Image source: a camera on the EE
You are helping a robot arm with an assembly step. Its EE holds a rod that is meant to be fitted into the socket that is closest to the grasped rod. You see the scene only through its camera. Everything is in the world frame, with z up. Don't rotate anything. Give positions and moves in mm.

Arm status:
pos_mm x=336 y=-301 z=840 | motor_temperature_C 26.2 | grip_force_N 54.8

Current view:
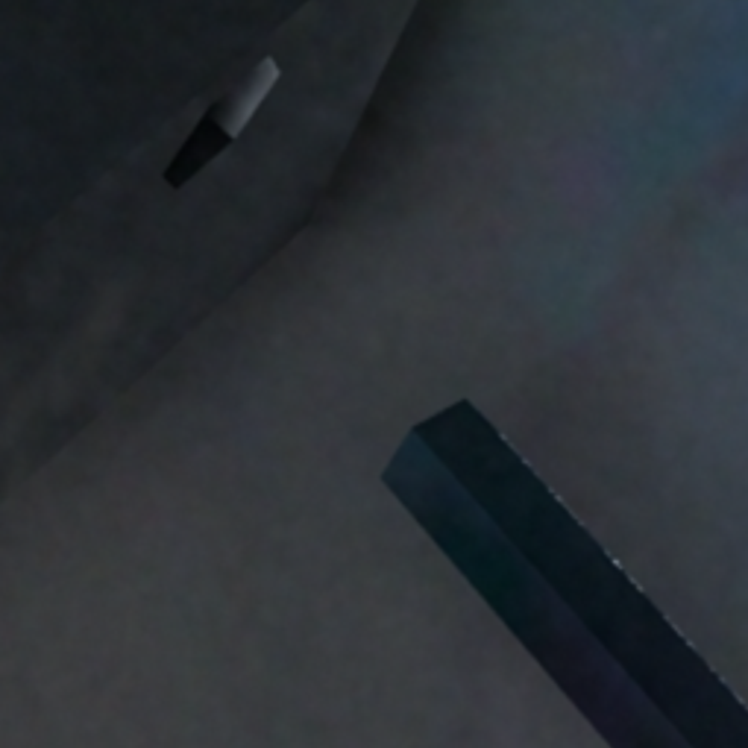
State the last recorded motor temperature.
26.2 C

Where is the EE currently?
x=336 y=-301 z=840
